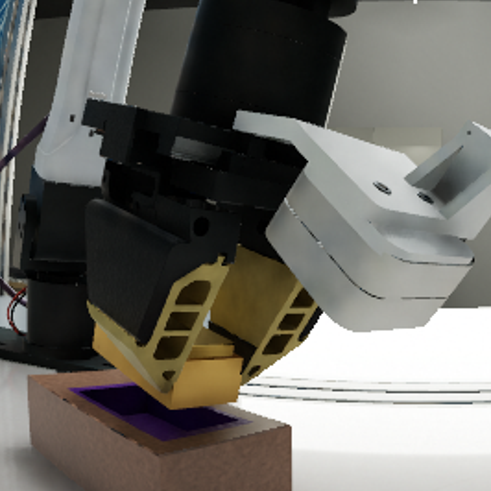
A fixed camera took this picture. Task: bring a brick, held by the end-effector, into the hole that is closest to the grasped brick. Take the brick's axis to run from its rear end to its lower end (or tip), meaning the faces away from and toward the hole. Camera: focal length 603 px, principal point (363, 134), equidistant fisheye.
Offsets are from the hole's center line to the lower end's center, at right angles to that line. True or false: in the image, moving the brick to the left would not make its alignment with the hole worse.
True

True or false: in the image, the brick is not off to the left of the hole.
True

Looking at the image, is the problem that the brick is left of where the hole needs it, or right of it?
It's right of it.

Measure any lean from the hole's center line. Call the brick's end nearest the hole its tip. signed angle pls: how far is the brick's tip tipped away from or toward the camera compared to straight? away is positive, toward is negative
+7°

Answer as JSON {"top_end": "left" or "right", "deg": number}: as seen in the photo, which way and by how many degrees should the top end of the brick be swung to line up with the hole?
{"top_end": "left", "deg": 8}

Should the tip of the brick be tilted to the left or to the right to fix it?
The tip should be tilted to the right.

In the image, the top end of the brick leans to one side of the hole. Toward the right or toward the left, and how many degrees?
Toward the right, 8°
